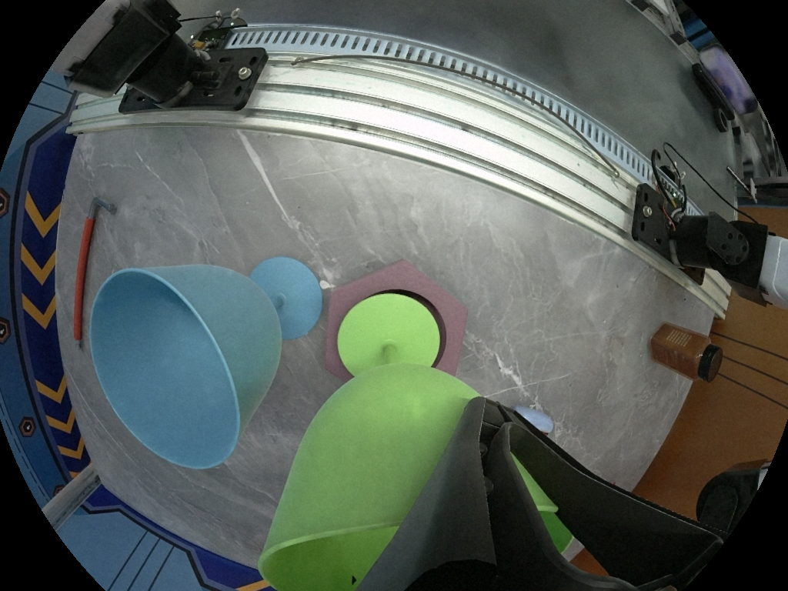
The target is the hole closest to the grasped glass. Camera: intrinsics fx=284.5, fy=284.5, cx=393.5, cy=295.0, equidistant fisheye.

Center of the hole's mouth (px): (395,340)
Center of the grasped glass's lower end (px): (388,343)
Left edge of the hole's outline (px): (343,346)
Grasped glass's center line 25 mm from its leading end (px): (390,358)
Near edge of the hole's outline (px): (389,289)
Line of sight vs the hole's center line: 19°
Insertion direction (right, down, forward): [-0.05, -0.17, 0.98]
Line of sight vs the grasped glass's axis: 24°
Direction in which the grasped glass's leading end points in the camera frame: [-0.07, -0.24, 0.97]
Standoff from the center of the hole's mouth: 6 mm
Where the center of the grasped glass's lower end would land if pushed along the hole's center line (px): (388,340)
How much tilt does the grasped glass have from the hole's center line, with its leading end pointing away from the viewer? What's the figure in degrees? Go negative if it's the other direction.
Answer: -4
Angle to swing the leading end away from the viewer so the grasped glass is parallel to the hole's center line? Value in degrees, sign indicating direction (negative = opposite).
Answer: 4
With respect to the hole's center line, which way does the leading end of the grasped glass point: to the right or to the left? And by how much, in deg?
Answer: 1° left
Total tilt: 4°
